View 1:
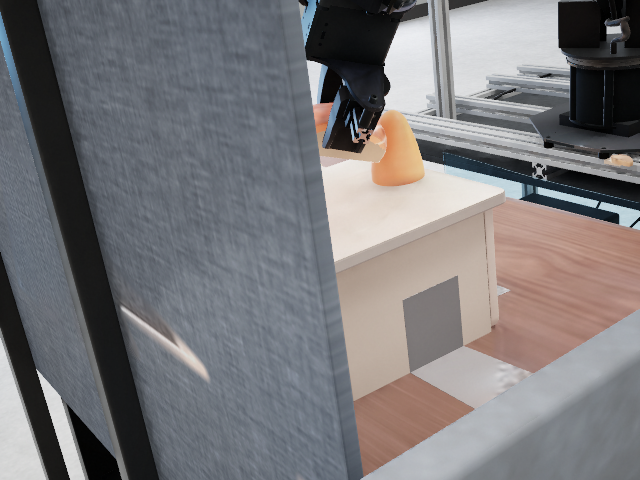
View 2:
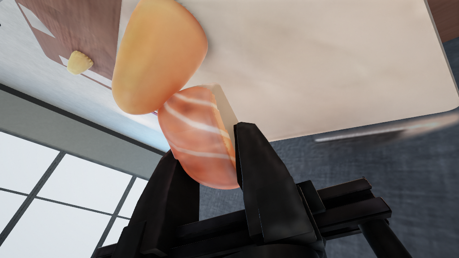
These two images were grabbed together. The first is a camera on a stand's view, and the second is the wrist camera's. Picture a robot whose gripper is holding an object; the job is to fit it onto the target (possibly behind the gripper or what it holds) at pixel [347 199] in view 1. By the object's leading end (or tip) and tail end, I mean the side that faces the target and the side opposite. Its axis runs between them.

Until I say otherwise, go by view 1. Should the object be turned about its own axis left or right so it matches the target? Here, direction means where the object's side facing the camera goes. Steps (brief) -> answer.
Across its leading end, its midline runs from x=300, y=143 to x=377, y=153
Matched to the target, that would run from x=306, y=152 to x=370, y=144
So it's rolled about 24° left
=> Right

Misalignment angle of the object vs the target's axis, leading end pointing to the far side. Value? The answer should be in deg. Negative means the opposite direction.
14

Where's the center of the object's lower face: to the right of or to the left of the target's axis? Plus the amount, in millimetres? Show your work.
Leading end at x=339, y=148, target at x=347, y=199
Gap along the axis ≈ 31.5 mm
Pushed straight on, it lands at x=345, y=194
Its miss has a component of 1.7 px left
Scale that way ≈ 1.52 px/mm
Offset = 1.7 / 1.52 = 1.1 mm
=> 1.1 mm left

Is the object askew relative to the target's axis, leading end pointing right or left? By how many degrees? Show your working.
Leading end at x=339, y=148
10 mm back along its center line: x=343, y=135
If it were straight, that would be at x=337, y=133
The difference has a component of 5.5 px right
At about 1.56 px/mm, that's 5.5 / 1.56 = 3.5 mm
Its tail end leans asin(3.5 / 10) = 20° that way, so its leading end points left
=> 20° left

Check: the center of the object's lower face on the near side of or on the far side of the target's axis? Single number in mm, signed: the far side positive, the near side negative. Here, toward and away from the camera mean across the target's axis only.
11.1

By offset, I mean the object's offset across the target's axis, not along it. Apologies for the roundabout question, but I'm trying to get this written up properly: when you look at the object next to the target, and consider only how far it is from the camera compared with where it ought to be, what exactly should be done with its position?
Move it closer to the camera
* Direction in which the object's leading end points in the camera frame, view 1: [-0.23, 0.79, 0.57]
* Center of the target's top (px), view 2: x=247, y=82
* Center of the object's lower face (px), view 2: x=215, y=126
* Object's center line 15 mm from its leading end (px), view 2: x=208, y=145
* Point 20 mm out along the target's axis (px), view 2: x=238, y=109
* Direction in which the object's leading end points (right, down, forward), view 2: [0.17, -0.64, 0.75]
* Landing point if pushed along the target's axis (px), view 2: x=231, y=83

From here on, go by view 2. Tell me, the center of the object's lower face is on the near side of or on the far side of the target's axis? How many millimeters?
6.5 mm to the far side

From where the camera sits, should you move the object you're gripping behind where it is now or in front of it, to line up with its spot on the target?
In front

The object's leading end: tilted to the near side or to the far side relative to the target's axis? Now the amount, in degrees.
25° to the far side

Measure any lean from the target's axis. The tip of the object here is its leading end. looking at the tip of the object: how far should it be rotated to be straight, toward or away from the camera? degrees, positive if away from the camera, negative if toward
-25°
